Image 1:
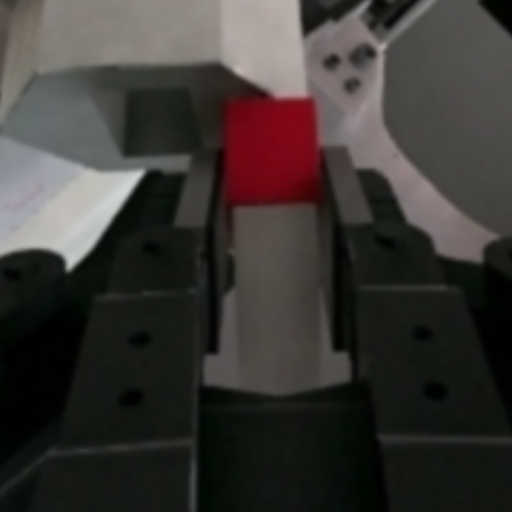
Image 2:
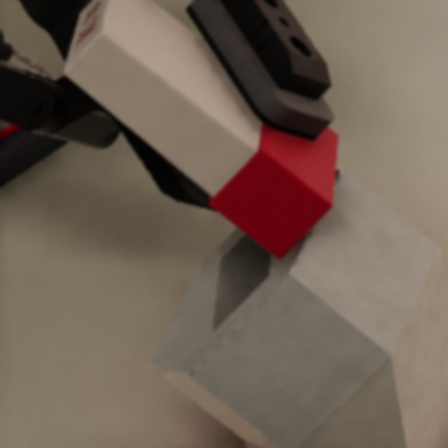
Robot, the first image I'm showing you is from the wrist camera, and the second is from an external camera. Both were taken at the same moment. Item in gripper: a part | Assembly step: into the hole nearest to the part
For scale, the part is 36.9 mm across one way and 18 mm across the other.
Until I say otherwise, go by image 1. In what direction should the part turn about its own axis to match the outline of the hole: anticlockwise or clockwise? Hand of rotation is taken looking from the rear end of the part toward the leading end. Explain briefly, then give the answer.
Across its leading end, its midline runs from (225, 132) to (309, 130)
Matched to the hole, that would run from (226, 133) to (309, 129)
So it's rolled about 2° clockwise
Answer: anticlockwise

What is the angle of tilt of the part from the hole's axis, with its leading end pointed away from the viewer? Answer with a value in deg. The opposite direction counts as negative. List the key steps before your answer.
If it were straight, the part would be seen about 69° from end-on
It's seen about 69° from end-on
Its rear end leans 69 - 69 = 0°
Answer: 0

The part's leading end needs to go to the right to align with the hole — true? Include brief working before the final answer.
Leading end at (267, 131), hole at (152, 126)
Gap along the axis ≈ 1.4 mm
Pushed straight in, it lands at (267, 125)
Its miss has a component of 114.8 px to the right
Scale that way ≈ 4.67 px/mm
Offset = 114.8 / 4.67 = 24.6 mm
Answer: no

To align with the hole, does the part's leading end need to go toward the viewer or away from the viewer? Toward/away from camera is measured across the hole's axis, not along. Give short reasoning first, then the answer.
Image 1: leading end at (267, 131), hole at (152, 126)
Image 2: leading end at (310, 197), hole at (244, 267)
Let g be the gap along the axis, d the offset away from image 1's camera, and s the offset to the right in image 1
s ≈ 24.6 mm
In image 1 it looks 1.2 mm out along the axis: 0.93 g + 0.37 d - 0.03 s = 1.2
In image 2 it looks -1.7 mm out along the axis: 0.97 g - 0.23 d - 0.11 s = -1.7
Solving: g = 1.4 mm, d = 1.6 mm
Answer: toward
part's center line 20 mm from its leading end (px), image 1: (271, 225)
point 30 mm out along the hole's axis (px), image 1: (148, 274)
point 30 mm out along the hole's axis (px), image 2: (143, 186)
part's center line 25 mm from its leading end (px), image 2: (225, 129)
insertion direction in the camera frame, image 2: [0.73, 0.62, 0.29]
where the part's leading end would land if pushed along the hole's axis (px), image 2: (315, 201)

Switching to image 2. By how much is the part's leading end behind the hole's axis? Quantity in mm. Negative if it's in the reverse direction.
-11.8

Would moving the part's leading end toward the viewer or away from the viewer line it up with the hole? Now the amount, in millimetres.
11.8 mm away
